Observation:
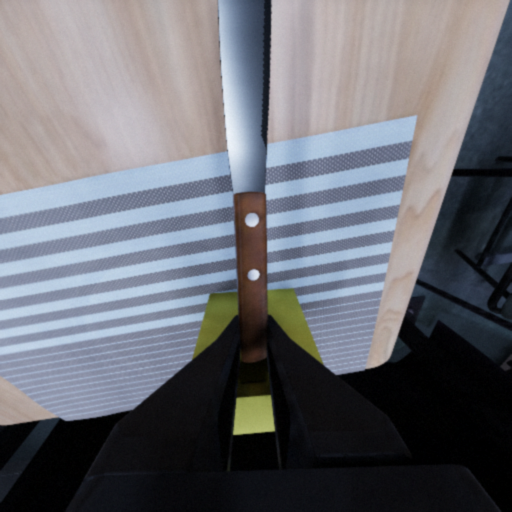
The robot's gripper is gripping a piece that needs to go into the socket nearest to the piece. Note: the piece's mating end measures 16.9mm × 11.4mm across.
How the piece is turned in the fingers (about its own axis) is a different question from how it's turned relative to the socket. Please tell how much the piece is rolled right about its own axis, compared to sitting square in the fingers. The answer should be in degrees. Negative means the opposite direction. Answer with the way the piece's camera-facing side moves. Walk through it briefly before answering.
Across its leading end, its midline runs from (242, 357) to (264, 353)
Square in the fingers, that would run from (242, 355) to (264, 355)
So it's rolled about 11° right
Answer: 11
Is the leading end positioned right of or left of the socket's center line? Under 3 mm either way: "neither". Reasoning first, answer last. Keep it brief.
Leading end at (253, 355), socket at (252, 368)
Gap along the axis ≈ 2.5 mm
Pushed straight in, it lands at (253, 357)
Its miss has a component of 2.3 px right
Scale that way ≈ 1.58 px/mm
Offset = 2.3 / 1.58 = 1.5 mm
Answer: neither
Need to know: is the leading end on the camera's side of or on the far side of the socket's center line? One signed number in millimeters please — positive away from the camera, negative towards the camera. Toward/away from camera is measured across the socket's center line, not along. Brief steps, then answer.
Leading end at (253, 355), socket at (252, 368)
Gap along the axis ≈ 2.5 mm
Pushed straight in, it lands at (253, 357)
Its miss has a component of 9.9 px away from the camera
Scale that way ≈ 1.58 px/mm
Offset = 9.9 / 1.58 = 6.3 mm
Answer: 6.3
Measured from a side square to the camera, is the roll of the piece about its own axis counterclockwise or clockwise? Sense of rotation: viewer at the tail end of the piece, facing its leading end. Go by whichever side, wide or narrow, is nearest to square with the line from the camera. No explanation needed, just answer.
counterclockwise
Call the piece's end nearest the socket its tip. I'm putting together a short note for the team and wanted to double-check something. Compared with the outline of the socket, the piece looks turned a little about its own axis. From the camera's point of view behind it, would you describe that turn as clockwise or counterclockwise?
Counterclockwise
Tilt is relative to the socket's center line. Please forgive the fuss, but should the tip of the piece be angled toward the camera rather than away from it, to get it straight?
No
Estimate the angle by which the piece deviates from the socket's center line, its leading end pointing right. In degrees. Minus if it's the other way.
-1
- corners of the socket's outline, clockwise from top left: (234, 356), (268, 353), (272, 381), (232, 384)
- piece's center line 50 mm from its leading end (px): (251, 289)
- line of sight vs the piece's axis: 38°
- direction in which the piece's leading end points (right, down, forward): [0.02, 0.92, 0.39]
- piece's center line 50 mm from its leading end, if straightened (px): (249, 294)
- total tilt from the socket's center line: 5°
